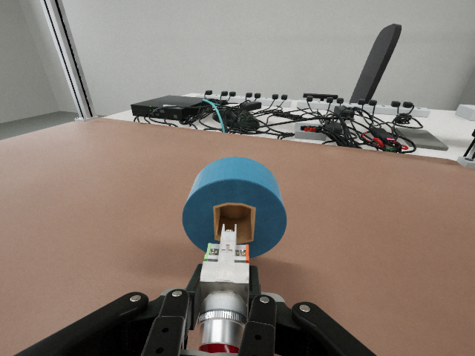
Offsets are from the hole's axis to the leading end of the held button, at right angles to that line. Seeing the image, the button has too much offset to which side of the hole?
The left
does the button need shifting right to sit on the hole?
yes
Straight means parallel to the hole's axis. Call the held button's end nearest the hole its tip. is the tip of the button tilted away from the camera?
no
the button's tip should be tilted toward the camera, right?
no
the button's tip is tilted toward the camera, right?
yes
